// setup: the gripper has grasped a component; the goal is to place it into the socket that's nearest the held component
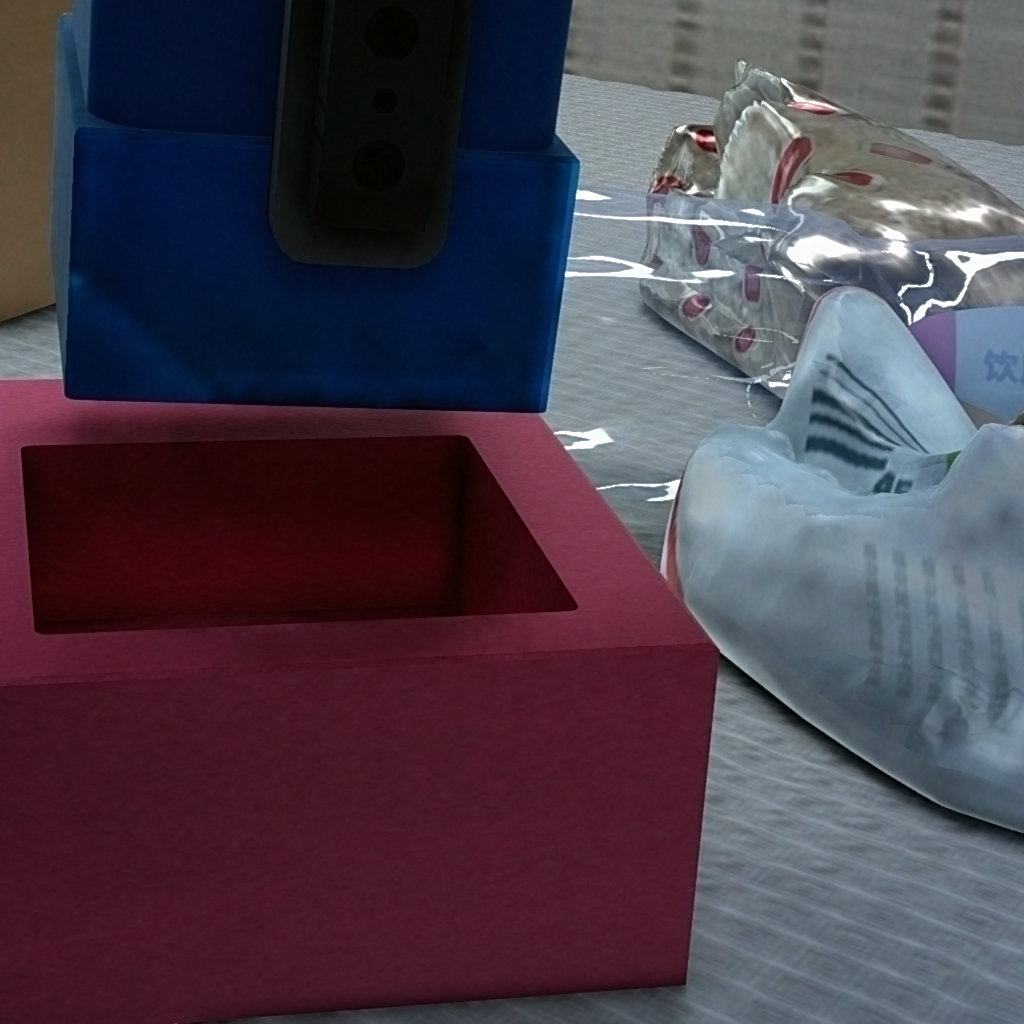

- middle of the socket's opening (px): x=279, y=521
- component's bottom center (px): x=283, y=321
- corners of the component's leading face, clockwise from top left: x=49, y=240, x=455, y=259, x=548, y=413, x=64, y=399
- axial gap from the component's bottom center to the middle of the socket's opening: 21.2 mm
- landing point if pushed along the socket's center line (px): x=280, y=458
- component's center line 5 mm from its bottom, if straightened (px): x=283, y=288
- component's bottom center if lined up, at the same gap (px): x=282, y=374

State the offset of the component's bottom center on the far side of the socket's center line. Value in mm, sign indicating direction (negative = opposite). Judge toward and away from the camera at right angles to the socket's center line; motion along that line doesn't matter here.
+25.7

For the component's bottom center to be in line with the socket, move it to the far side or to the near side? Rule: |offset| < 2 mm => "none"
near side

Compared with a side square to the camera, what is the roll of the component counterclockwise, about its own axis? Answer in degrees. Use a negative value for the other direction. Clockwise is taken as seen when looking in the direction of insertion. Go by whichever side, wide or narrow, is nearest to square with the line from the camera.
+8.8

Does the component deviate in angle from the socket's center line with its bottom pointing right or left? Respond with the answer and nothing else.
left

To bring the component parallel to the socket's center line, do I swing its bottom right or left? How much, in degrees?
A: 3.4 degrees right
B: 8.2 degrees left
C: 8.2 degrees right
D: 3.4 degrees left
A

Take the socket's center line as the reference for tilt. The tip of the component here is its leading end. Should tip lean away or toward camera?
toward
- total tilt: 5.1 degrees
